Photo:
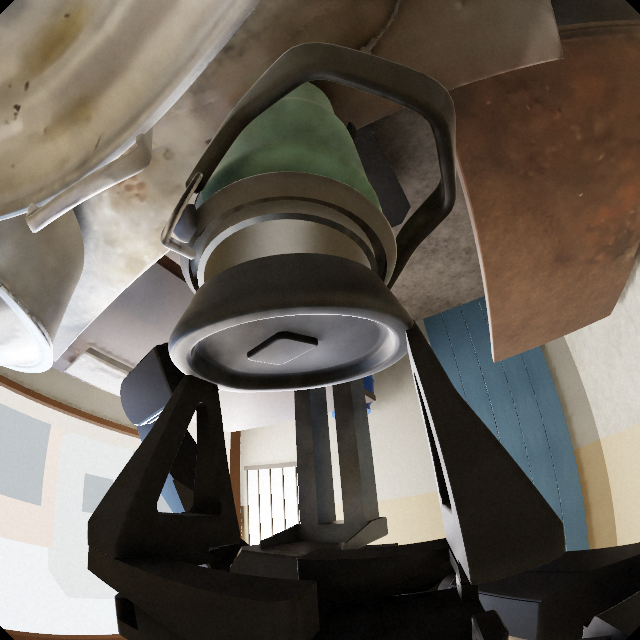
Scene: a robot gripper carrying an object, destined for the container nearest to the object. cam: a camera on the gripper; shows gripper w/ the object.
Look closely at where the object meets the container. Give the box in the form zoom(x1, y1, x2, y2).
zoom(100, 90, 460, 450)
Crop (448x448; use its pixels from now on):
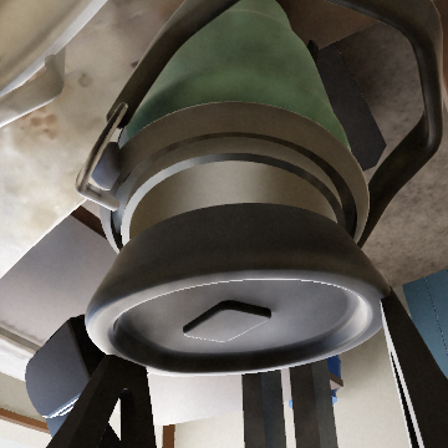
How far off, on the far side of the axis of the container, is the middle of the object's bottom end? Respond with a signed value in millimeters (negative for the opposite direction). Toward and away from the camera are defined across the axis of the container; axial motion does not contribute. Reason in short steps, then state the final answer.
Leading end at [232, 281], container at [233, 245]
Gap along the axis ≈ 8.3 mm
Pushed straight on, it lands at [232, 259]
Its miss has a component of 14.1 px away from the camera
Scale that way ≈ 2.01 px/mm
Offset = 14.1 / 2.01 = 7.0 mm
Answer: 7.0
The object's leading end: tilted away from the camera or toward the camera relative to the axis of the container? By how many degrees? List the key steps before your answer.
Leading end at [232, 281]
10 mm back along its center line: [235, 311]
If it were straight, that would be at [233, 309]
The difference has a component of 2.2 px away from the camera
At about 1.71 px/mm, that's 2.2 / 1.71 = 1.3 mm
Its rear end leans asin(1.3 / 10) = 7° that way, so its leading end points toward the camera
Answer: toward, 7°
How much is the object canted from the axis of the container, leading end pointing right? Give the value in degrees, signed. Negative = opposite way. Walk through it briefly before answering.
Leading end at [232, 281]
10 mm back along its center line: [235, 311]
If it were straight, that would be at [233, 309]
The difference has a component of 2.0 px right
At about 3.4 px/mm, that's 2.0 / 3.4 = 0.6 mm
Its rear end leans asin(0.6 / 10) = 3° that way, so its leading end points left
Answer: -3
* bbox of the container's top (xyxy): [120, 155, 345, 304]
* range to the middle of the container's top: 11.6 cm
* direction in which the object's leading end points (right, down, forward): [-0.11, -0.89, 0.43]
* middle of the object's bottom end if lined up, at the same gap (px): [233, 267]
